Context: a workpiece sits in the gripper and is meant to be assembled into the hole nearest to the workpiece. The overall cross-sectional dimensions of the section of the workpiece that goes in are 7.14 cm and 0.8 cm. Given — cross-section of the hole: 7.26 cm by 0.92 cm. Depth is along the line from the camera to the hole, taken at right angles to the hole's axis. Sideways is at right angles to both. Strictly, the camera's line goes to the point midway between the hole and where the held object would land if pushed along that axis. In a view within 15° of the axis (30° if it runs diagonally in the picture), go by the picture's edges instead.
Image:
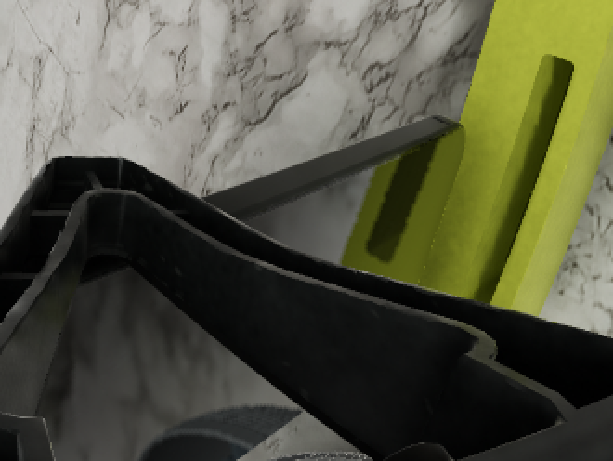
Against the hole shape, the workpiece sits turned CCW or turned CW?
CW
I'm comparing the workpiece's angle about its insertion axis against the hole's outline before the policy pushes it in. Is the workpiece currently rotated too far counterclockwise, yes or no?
No.
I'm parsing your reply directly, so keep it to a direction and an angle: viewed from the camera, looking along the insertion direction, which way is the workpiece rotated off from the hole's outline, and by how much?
clockwise 2°
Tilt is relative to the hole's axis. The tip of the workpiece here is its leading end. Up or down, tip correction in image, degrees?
Down 6°
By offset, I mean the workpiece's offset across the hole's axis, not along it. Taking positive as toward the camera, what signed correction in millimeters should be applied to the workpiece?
+27 mm
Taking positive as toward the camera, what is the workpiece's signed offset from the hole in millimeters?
-27 mm
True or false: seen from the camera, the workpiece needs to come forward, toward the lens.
True
